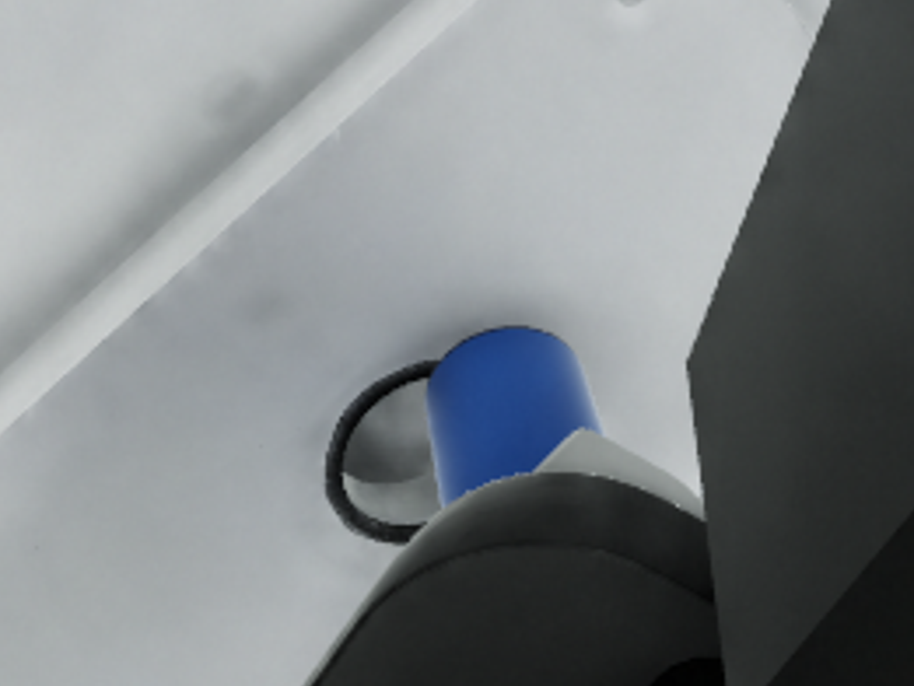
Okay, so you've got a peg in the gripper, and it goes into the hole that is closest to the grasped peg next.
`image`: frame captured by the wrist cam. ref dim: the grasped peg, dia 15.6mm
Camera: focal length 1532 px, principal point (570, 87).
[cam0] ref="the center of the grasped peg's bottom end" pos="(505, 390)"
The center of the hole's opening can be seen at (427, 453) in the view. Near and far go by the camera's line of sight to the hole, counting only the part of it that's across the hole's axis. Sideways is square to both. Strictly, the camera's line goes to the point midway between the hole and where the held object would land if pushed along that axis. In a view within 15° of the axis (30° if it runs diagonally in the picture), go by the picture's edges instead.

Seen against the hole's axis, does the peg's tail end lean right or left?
Left

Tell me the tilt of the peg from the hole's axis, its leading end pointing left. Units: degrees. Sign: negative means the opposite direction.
-13.3

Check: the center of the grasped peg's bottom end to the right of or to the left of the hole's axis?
Right

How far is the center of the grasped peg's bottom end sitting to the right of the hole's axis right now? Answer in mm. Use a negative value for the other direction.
9

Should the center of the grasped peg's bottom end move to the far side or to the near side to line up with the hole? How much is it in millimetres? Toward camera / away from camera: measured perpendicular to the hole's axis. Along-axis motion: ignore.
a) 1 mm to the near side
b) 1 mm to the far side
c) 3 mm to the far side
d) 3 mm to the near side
c

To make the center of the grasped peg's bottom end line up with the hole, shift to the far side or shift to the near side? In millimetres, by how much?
Far side, 3 mm
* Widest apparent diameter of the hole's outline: 178 px
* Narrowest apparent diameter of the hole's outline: 138 px
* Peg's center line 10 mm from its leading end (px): (521, 458)
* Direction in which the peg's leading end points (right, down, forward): [-0.19, -0.44, 0.88]
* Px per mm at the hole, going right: 10.5
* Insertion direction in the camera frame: [-0.40, -0.34, 0.85]
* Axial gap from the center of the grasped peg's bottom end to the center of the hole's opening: 2 mm
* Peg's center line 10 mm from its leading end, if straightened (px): (545, 446)
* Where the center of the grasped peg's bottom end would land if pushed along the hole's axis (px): (496, 378)
